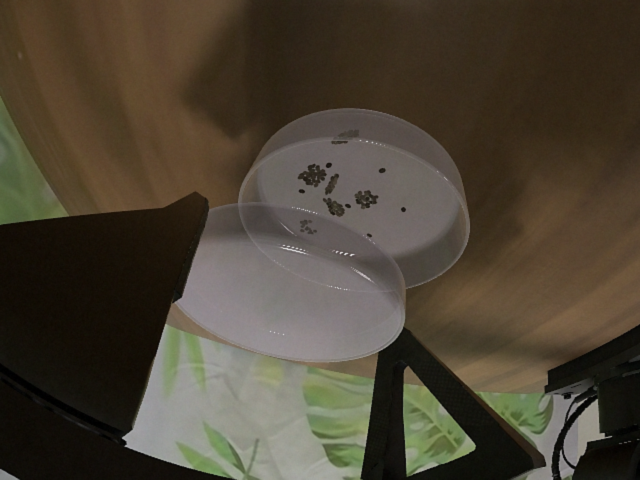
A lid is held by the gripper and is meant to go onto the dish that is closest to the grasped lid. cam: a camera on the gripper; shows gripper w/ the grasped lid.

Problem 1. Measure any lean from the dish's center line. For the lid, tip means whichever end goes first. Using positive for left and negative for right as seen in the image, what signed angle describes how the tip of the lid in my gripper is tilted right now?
2.6°

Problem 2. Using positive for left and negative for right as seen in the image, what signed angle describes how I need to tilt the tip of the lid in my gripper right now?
-2.6°

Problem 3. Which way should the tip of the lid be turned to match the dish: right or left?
Right

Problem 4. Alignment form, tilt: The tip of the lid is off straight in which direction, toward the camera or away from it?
The tip is off straight by 4.9° away from the camera.

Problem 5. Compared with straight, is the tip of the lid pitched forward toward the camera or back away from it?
The tip is pitched back away from the camera.

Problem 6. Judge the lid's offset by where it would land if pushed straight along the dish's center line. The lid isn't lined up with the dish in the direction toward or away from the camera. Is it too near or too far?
Too far

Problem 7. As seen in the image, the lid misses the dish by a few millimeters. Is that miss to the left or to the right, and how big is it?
To the left, 19 mm
